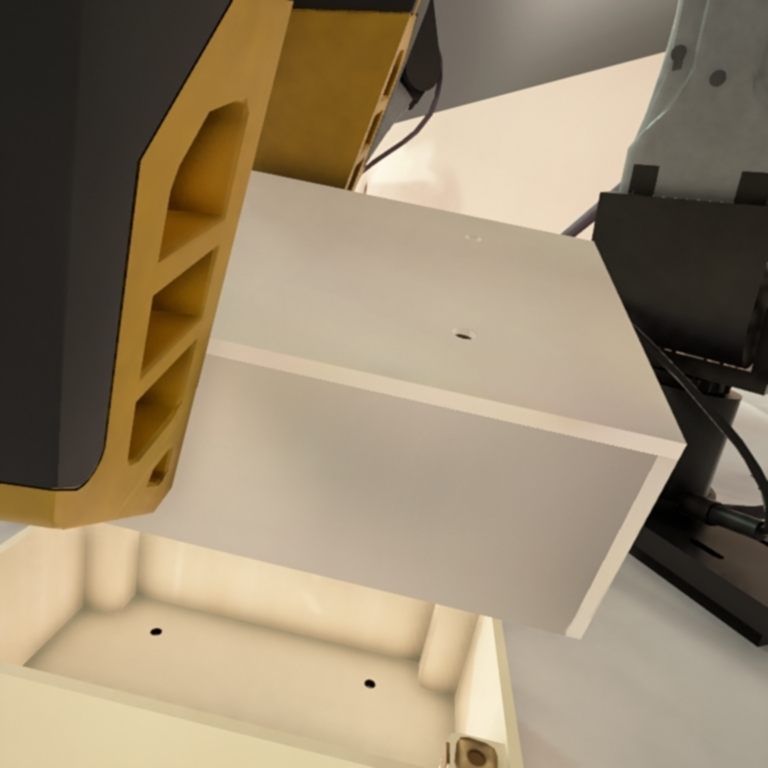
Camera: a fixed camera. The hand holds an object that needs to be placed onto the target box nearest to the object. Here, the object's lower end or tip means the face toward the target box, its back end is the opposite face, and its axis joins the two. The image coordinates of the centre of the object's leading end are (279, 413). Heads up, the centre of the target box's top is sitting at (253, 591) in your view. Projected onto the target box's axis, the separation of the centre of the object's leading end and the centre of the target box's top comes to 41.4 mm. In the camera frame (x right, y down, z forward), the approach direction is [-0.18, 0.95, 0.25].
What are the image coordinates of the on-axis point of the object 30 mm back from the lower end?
(288, 271)

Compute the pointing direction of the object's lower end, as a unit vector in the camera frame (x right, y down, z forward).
[-0.15, 0.82, 0.56]

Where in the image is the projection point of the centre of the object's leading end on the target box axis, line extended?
(280, 412)

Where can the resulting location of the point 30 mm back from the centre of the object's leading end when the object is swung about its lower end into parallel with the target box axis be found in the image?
(302, 259)

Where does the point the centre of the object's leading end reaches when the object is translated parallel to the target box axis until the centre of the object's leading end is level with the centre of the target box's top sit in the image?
(252, 594)

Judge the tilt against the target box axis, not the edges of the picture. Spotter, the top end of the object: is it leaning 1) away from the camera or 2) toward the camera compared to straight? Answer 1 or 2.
2

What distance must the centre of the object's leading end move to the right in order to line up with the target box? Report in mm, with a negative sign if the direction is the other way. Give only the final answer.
0.1

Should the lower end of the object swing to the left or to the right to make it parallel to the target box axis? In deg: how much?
Left, 4°

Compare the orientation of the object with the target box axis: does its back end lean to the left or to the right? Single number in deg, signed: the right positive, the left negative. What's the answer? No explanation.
-4

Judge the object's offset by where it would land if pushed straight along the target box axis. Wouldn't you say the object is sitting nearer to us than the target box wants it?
Yes

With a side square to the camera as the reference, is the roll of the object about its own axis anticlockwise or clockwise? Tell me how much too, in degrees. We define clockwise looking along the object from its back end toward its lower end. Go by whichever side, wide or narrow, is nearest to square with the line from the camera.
Clockwise, 16°
